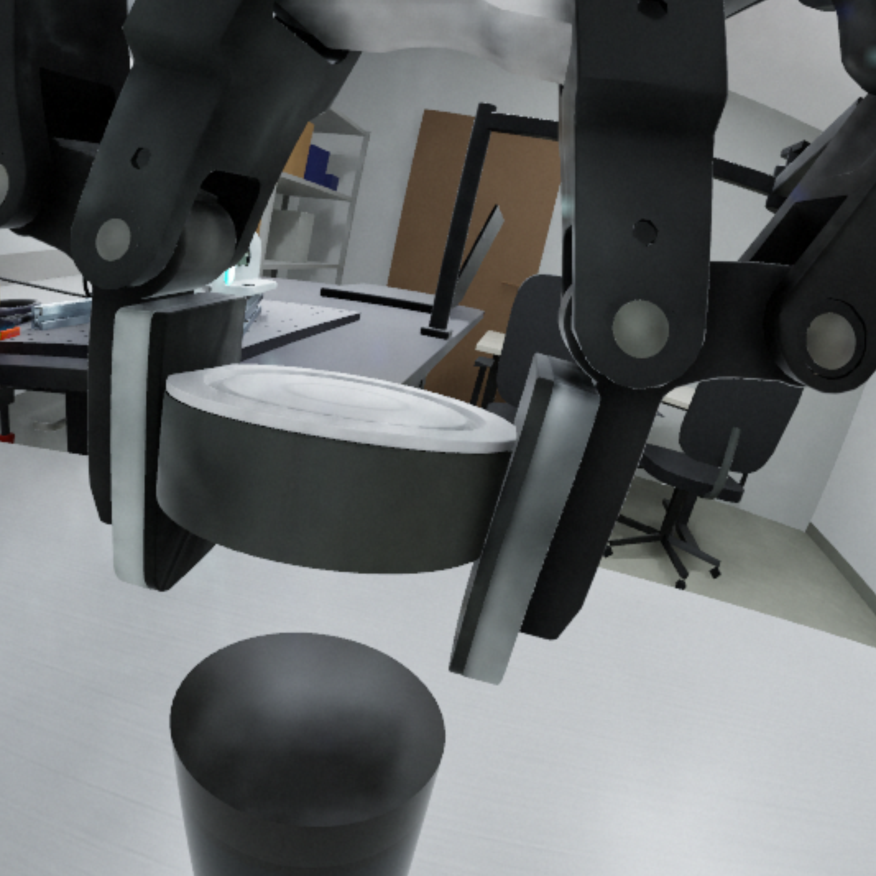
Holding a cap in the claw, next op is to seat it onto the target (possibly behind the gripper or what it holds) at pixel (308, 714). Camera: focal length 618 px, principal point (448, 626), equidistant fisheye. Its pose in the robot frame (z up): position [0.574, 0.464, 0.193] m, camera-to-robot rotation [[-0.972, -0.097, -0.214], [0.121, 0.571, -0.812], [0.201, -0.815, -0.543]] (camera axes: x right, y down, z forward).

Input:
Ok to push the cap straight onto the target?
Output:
Not yet. Swing the cap's top 5° toward the viewer, pivoting on its leading end. Move the cap 2.6 mm toward the viewer. Then push it straight on.
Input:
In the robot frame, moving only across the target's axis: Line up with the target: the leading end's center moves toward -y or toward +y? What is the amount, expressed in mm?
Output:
+y, 2.6 mm
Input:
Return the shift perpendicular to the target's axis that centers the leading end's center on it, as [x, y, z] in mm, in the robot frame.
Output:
[-0.4, 2.6, 0.0]
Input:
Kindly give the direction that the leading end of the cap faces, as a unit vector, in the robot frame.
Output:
[0.03, 0.09, -1.00]
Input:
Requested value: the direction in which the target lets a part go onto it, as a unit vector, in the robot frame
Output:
[0.00, 0.00, -1.00]
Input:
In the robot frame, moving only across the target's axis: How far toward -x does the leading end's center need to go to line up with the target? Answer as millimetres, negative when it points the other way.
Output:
0.4
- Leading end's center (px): (327, 499)
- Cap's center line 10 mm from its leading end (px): (341, 418)
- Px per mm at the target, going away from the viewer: 4.7
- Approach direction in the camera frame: [-0.20, 0.82, 0.54]
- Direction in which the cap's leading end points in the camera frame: [-0.22, 0.86, 0.46]
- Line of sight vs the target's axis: 47°
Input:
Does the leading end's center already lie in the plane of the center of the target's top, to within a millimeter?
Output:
No
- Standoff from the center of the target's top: 32.1 mm
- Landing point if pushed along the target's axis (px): (307, 702)
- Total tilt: 6°
